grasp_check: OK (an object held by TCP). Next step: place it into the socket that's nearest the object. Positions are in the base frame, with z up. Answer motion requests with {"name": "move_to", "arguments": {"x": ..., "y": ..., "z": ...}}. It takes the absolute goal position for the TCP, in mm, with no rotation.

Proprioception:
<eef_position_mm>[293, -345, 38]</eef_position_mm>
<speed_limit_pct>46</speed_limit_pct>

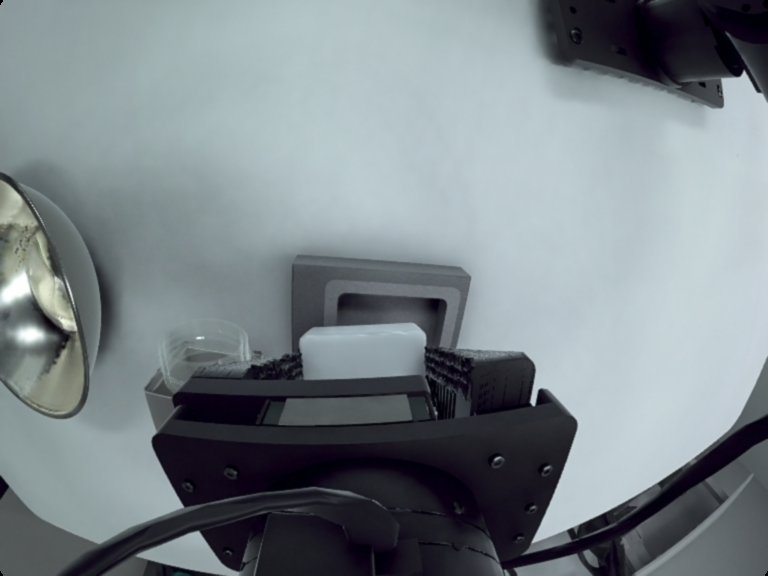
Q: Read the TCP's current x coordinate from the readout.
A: 293 mm
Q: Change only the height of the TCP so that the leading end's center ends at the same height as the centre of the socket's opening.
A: {"name": "move_to", "arguments": {"x": 293, "y": -345, "z": 23}}
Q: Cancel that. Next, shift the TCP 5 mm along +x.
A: {"name": "move_to", "arguments": {"x": 298, "y": -345, "z": 38}}
